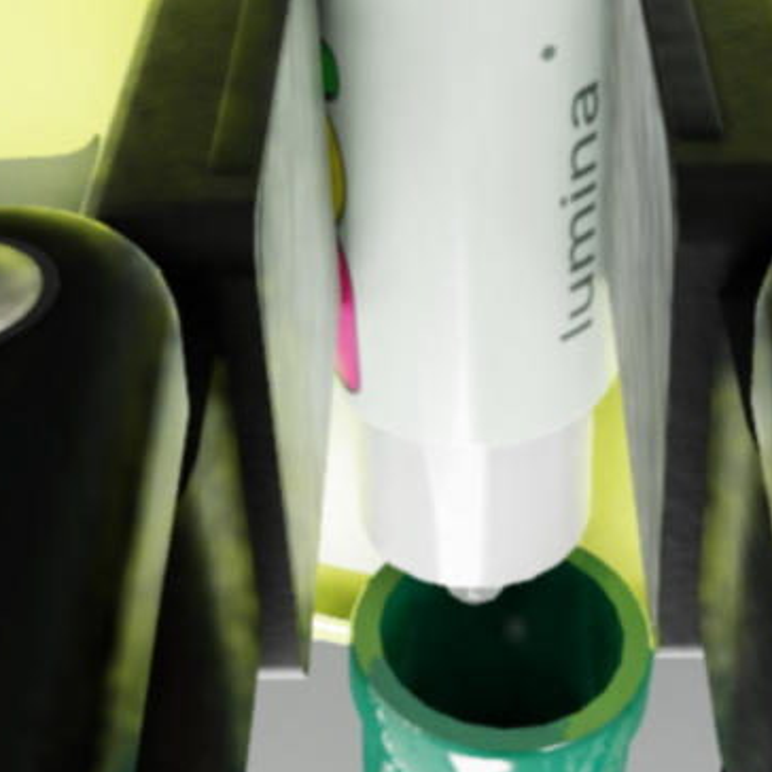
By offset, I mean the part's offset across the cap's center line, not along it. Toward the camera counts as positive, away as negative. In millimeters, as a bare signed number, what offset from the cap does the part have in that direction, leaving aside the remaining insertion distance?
-1.5

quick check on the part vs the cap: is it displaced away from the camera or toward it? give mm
away from the camera, 1.5 mm

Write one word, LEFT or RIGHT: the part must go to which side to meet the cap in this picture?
RIGHT

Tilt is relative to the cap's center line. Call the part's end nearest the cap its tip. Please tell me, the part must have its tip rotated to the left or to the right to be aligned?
To the left.

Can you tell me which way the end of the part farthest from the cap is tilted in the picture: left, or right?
Left
